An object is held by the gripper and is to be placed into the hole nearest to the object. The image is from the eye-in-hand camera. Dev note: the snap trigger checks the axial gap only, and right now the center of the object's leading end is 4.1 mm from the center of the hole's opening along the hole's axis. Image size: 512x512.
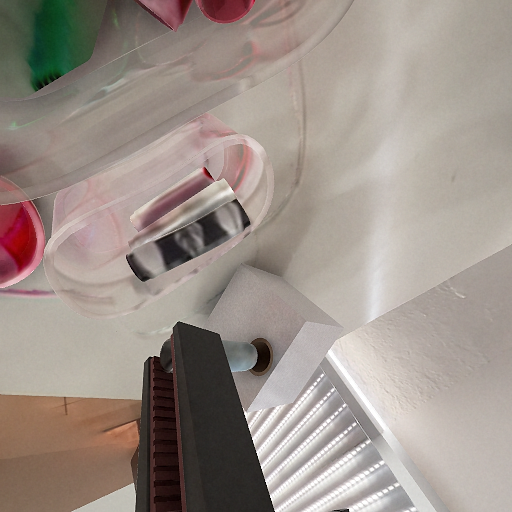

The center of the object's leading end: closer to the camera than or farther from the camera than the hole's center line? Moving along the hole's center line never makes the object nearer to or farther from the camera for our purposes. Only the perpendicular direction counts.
Farther

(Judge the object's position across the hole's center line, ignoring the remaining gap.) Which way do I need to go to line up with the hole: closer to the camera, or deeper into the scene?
Closer to the camera.

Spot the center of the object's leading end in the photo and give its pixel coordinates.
[248, 356]

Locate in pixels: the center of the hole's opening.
[258, 356]

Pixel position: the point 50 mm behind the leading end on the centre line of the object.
[174, 355]

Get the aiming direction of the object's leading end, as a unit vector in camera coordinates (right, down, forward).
[0.63, 0.27, 0.73]

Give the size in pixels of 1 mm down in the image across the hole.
1.9

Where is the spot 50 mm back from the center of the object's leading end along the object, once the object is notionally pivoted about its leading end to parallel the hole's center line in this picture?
[174, 356]

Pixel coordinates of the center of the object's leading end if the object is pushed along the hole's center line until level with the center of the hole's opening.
[253, 356]
